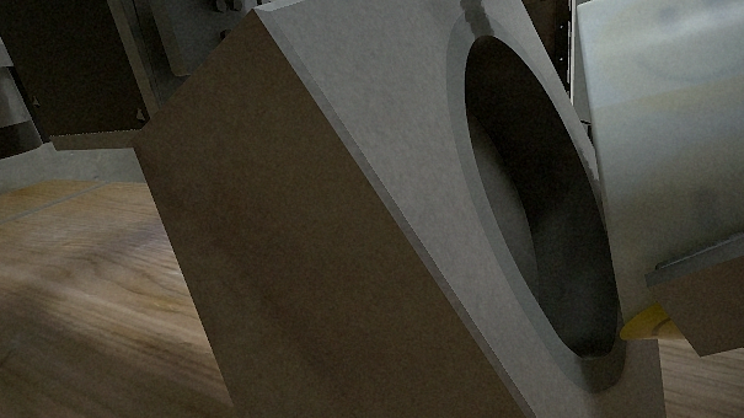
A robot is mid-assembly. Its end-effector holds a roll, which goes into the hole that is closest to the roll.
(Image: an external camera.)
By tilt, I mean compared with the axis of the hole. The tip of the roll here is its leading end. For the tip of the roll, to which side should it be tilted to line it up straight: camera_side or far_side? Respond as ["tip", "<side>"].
["tip", "far_side"]
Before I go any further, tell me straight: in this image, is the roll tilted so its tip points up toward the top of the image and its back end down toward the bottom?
Yes
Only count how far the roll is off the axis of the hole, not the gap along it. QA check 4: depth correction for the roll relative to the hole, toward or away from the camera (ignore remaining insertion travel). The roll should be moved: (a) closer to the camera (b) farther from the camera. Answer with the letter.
a
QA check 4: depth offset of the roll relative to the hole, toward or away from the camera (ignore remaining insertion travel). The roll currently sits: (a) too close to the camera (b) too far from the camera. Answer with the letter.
b
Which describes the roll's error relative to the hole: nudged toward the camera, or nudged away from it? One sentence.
It's nudged away from the camera.
